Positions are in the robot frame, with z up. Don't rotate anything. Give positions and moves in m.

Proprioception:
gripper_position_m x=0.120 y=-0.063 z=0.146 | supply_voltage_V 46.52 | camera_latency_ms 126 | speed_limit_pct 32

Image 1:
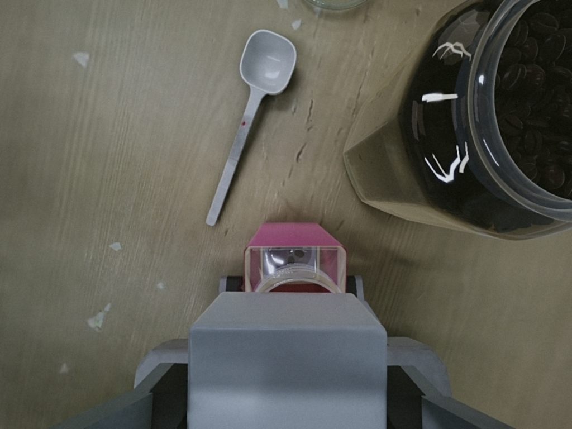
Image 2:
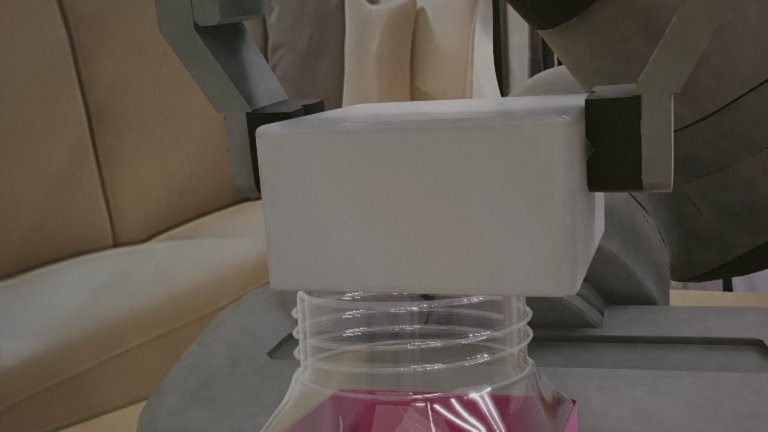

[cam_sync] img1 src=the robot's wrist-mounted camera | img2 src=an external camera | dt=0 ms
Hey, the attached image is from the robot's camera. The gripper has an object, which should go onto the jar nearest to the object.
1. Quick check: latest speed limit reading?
32%
